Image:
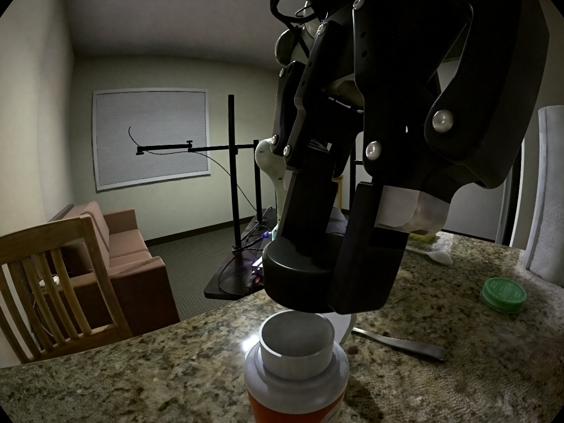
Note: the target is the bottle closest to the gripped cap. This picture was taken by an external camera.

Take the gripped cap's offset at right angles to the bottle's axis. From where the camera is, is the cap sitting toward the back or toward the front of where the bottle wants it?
back
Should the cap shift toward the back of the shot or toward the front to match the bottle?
Toward the front
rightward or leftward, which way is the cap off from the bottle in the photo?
rightward
